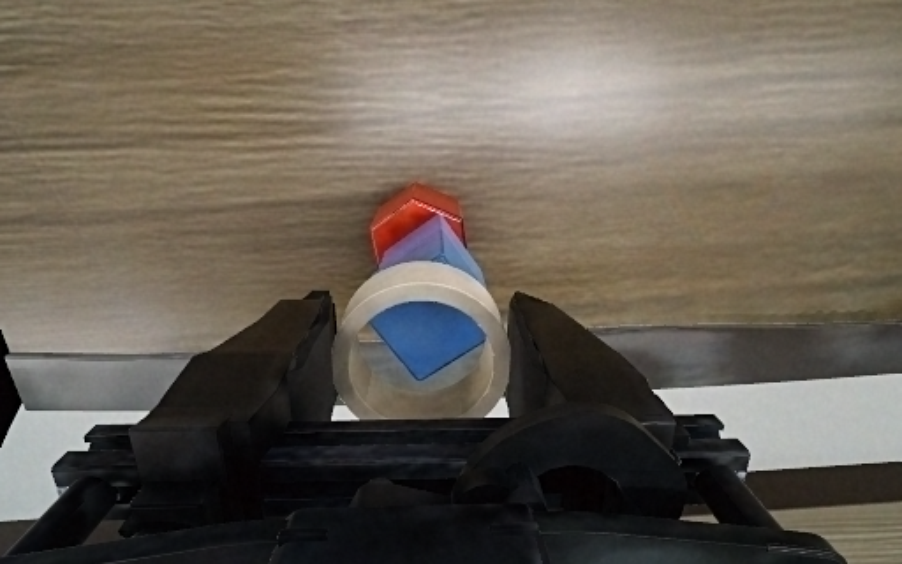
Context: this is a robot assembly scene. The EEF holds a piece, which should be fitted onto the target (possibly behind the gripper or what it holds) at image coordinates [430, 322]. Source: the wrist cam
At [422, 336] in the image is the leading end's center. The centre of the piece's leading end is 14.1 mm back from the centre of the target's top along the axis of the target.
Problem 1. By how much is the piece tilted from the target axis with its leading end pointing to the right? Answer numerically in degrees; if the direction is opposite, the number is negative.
-1
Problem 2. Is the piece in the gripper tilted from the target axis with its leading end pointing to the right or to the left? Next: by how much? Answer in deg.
left, 1°
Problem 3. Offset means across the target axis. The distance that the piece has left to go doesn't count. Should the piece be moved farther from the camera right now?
Yes
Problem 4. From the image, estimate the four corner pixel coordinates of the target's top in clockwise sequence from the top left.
[355, 310], [442, 252], [501, 333], [418, 385]
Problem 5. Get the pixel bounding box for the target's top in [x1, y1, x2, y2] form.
[355, 252, 501, 385]
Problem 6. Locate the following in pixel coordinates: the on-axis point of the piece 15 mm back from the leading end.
[421, 367]
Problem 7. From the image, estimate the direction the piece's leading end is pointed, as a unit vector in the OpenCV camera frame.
[-0.05, -0.35, 0.93]
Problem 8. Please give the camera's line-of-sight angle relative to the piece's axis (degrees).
27°
